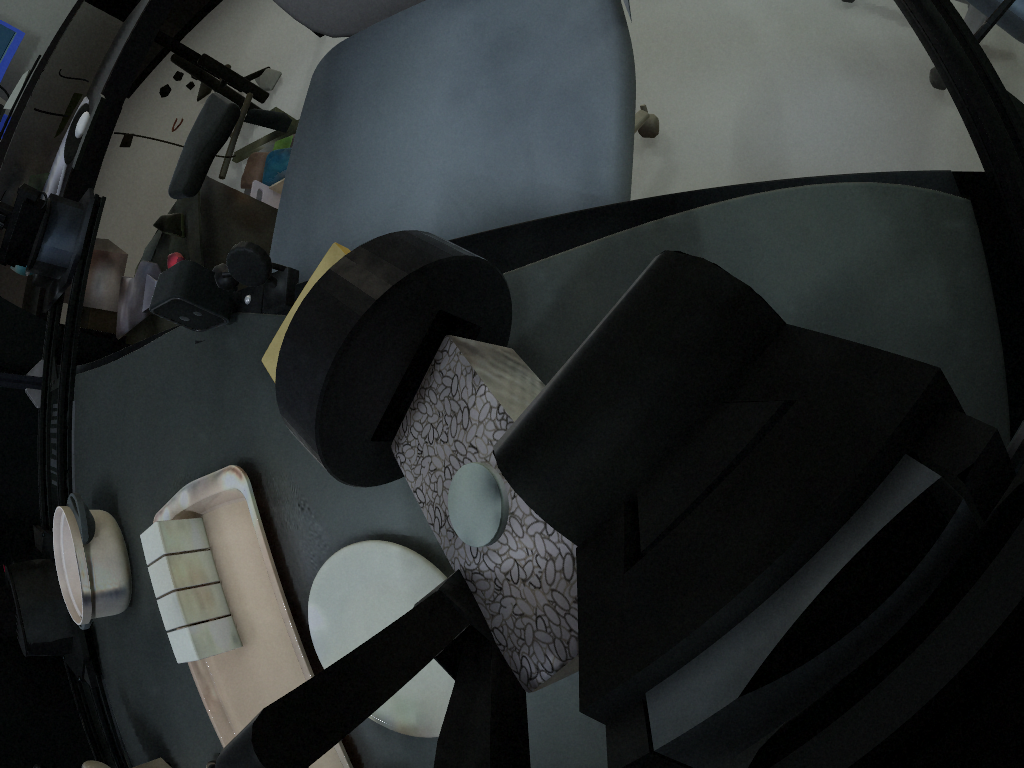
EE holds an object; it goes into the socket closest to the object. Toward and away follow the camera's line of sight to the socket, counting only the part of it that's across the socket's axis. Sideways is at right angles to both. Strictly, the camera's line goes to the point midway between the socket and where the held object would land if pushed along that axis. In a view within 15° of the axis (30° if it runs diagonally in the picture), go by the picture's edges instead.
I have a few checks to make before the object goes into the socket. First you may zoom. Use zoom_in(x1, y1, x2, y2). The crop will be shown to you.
zoom_in(240, 130, 750, 640)
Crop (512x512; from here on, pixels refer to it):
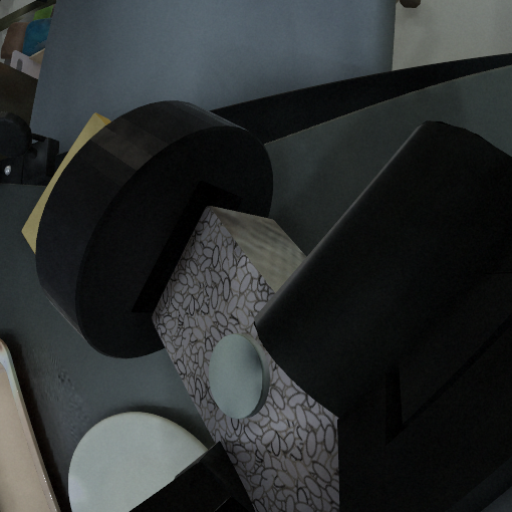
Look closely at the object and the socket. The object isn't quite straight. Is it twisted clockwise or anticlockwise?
anticlockwise
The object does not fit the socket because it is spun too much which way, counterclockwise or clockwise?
counterclockwise
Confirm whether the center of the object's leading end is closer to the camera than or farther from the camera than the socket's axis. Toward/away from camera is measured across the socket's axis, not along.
Farther
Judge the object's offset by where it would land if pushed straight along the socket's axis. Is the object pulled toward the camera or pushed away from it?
pushed
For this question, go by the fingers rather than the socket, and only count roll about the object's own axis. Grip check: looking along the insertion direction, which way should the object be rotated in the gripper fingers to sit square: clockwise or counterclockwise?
Clockwise
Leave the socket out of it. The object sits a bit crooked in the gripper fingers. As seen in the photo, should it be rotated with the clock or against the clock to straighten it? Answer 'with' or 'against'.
with
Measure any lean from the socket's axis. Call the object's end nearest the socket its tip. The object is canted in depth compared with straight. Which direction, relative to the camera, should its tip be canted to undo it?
Toward the camera
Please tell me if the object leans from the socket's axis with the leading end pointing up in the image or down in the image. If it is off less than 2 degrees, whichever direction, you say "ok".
Up
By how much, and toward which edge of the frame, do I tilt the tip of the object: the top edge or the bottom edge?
15° toward the bottom edge
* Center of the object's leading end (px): (209,268)
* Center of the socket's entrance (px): (188,252)
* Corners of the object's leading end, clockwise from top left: (206,202), (272,217), (212,320), (149,318)
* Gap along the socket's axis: 6 mm
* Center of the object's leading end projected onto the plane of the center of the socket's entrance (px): (193,256)
